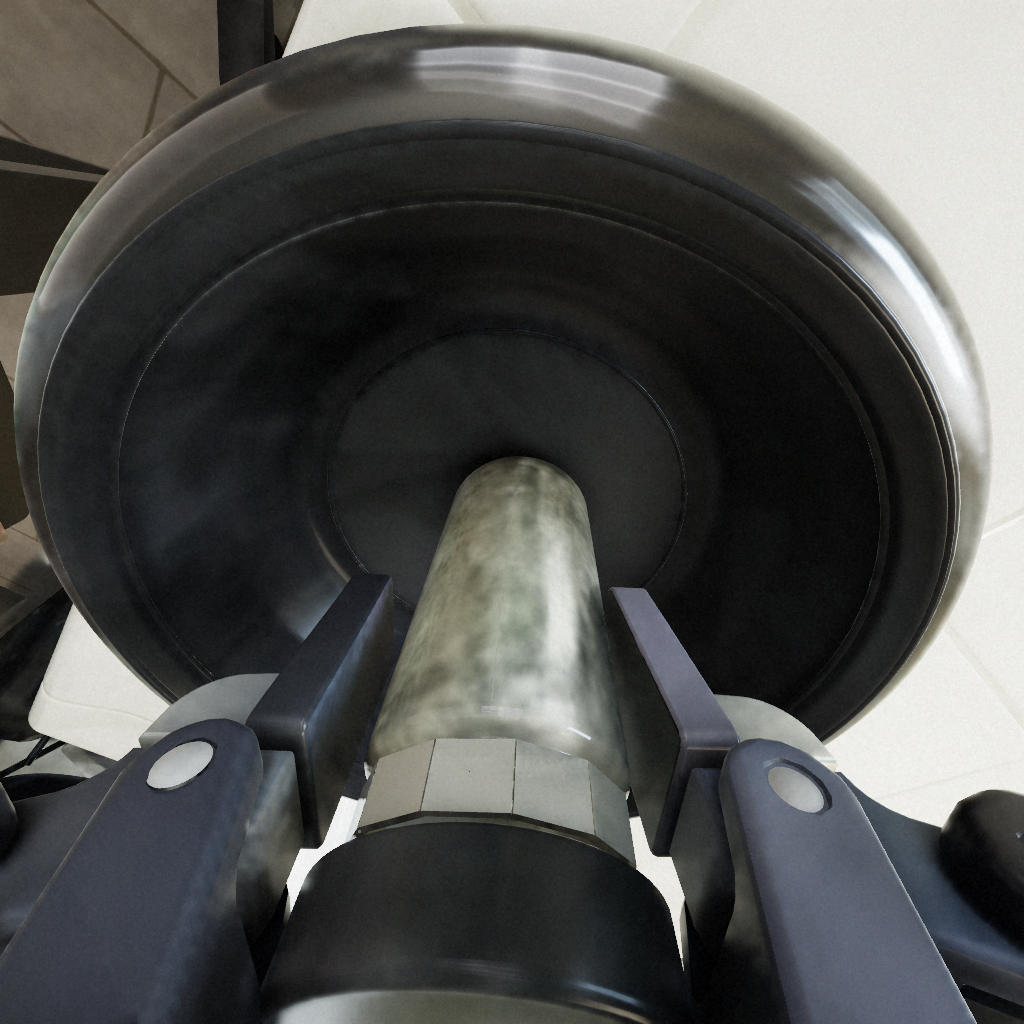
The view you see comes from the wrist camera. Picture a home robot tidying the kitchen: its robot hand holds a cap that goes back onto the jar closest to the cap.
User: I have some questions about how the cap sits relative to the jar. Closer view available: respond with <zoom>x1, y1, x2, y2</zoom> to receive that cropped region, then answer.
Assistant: <zoom>230, 474, 780, 1024</zoom>
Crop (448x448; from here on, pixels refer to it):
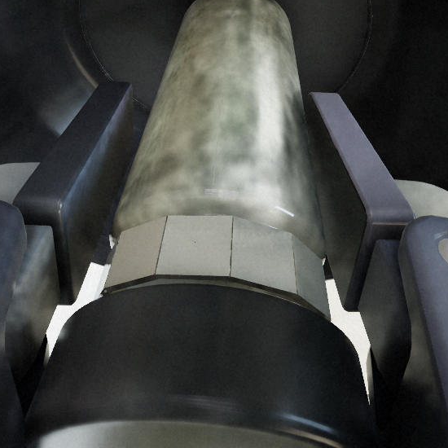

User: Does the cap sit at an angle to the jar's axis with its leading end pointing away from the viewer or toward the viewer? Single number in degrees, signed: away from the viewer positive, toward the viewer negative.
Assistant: +6

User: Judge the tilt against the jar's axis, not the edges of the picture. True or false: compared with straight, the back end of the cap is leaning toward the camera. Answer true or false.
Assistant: true
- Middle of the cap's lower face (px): (207, 362)
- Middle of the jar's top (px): (210, 326)
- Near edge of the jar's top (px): (214, 275)
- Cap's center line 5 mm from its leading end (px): (203, 411)
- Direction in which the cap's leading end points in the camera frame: [0.05, -0.45, 0.89]
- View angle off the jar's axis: 75 degrees
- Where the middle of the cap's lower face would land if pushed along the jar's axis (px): (210, 326)
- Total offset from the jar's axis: 0.1 mm
